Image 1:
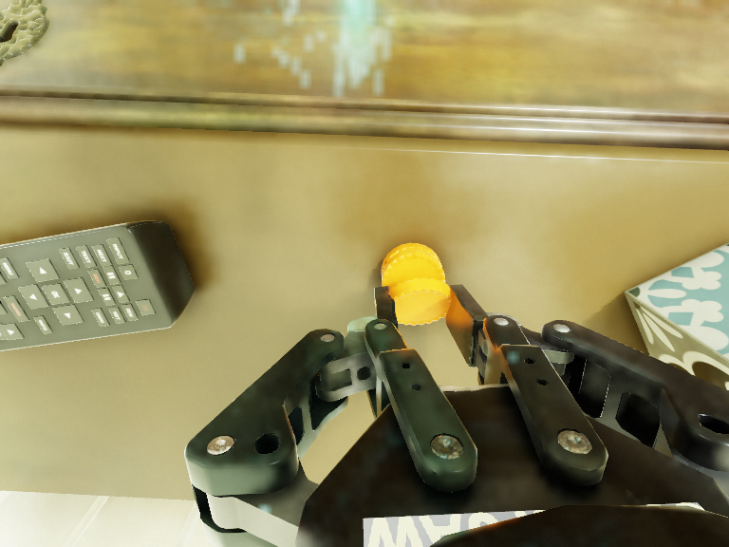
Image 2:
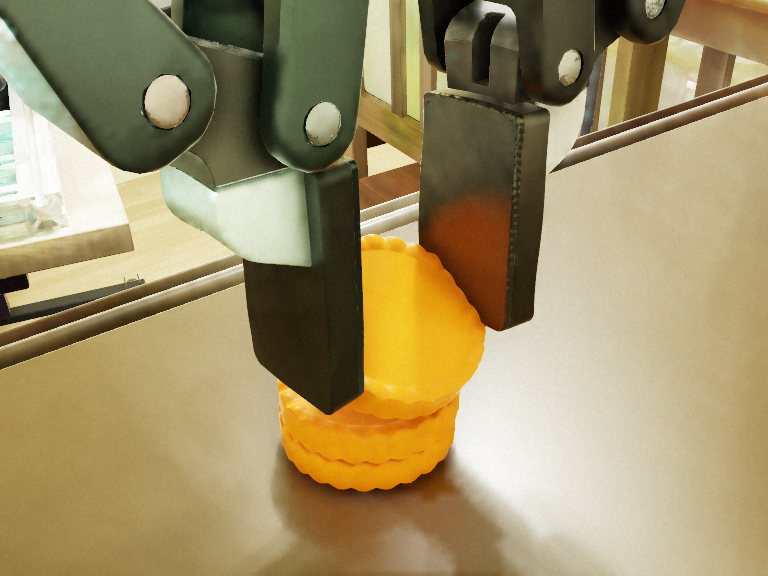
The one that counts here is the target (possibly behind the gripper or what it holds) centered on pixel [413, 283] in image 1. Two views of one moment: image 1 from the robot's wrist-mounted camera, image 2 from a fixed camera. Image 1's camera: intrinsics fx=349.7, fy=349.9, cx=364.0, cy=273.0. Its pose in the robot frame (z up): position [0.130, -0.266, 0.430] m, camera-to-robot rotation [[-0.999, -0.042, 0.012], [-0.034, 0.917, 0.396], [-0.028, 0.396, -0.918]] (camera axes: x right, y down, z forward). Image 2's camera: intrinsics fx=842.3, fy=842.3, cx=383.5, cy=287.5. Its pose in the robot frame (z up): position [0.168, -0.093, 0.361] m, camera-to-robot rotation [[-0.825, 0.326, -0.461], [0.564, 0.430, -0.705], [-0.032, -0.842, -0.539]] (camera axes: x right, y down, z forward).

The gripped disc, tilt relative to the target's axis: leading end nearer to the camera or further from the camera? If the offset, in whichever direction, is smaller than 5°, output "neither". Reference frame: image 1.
nearer

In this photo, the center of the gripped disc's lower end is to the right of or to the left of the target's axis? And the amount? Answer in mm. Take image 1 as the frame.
0 mm

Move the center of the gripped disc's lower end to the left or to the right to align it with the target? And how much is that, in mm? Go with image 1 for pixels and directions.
0 mm

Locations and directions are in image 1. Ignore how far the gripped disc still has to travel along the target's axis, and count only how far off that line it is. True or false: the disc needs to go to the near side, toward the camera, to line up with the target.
True

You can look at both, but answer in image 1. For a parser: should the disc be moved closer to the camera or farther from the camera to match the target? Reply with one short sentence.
It should be moved closer to the camera.

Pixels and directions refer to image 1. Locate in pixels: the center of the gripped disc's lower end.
(417, 297)

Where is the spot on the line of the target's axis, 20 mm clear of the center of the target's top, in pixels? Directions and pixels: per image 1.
(418, 301)

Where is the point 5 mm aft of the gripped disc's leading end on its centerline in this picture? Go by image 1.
(419, 305)

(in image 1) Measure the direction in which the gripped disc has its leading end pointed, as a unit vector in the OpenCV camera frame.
[-0.04, -0.79, 0.61]

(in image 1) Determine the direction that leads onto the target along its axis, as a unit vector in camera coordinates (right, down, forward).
[0.03, -0.40, 0.92]

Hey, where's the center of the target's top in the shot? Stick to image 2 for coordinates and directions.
(368, 372)

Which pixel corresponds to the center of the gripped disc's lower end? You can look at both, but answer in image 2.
(382, 333)

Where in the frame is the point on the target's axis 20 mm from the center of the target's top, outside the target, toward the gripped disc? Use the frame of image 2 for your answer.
(363, 275)

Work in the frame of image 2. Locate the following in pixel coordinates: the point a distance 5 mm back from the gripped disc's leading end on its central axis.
(392, 318)

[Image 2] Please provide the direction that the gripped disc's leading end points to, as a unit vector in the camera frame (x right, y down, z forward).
[-0.32, 0.55, 0.77]

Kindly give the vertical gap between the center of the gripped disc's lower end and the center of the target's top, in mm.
10 mm

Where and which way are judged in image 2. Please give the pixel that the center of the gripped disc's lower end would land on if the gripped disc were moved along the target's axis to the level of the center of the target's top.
(384, 378)

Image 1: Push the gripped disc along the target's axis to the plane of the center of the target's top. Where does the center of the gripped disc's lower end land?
(415, 288)

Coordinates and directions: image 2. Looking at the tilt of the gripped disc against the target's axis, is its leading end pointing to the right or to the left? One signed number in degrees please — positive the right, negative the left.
-19

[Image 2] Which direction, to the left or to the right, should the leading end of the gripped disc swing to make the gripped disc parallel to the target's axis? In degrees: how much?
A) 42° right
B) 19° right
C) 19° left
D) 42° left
B

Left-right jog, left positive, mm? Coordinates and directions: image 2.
3 mm

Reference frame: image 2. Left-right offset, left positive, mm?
-3 mm
